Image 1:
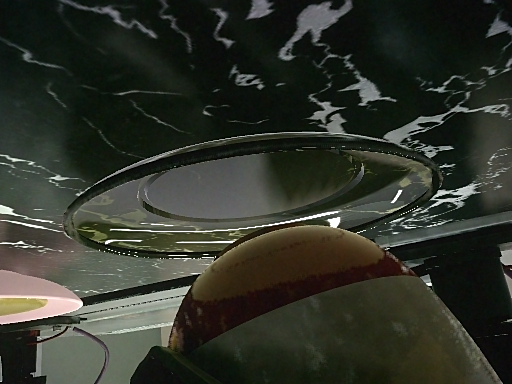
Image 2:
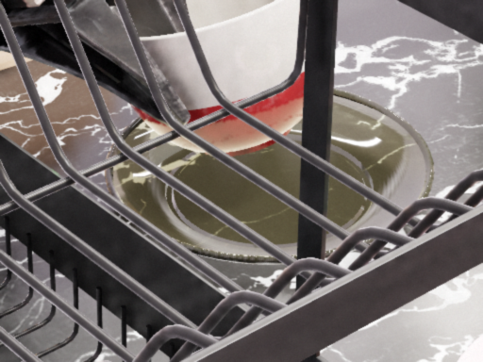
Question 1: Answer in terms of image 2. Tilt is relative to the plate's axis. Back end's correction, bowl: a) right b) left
a

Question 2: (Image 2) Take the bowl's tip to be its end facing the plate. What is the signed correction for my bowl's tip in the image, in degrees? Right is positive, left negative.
-15°

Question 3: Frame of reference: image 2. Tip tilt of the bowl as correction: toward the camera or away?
As correction, the tip should be tilted 10° away from the camera.

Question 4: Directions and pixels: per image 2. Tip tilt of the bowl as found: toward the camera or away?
As found, the tip is tilted 10° toward the camera.

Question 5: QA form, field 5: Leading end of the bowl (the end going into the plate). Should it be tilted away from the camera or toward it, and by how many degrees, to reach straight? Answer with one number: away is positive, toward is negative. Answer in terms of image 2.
10°

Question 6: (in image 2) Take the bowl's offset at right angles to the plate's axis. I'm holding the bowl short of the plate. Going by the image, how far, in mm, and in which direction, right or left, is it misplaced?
10.5 mm, left
